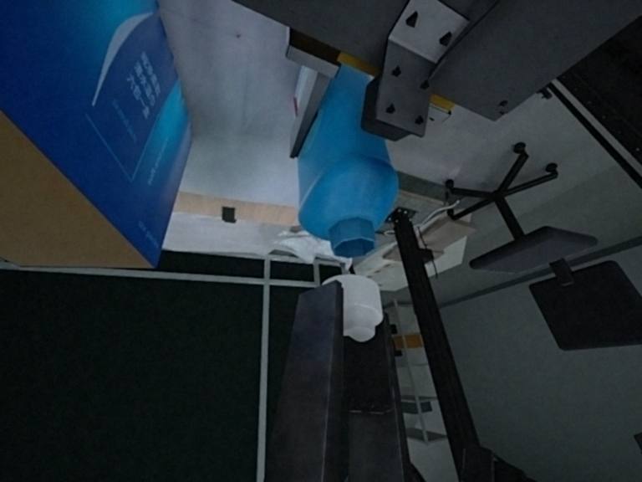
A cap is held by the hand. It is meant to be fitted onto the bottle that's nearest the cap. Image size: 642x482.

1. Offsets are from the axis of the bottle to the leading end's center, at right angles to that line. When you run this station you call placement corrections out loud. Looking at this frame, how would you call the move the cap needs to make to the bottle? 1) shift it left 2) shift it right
2
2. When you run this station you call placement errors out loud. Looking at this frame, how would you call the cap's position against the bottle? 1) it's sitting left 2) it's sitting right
1
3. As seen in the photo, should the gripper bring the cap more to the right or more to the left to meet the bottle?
It should bring it more to the right.
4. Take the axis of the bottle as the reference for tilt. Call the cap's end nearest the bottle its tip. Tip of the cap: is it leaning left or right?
Right.
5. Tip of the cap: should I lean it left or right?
Left.
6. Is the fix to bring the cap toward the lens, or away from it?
Toward the lens, 7.8 mm.
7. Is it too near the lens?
No
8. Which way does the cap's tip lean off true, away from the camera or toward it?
Away
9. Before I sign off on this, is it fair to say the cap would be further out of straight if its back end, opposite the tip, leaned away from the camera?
No
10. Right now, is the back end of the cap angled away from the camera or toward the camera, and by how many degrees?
Toward the camera, 13 degrees
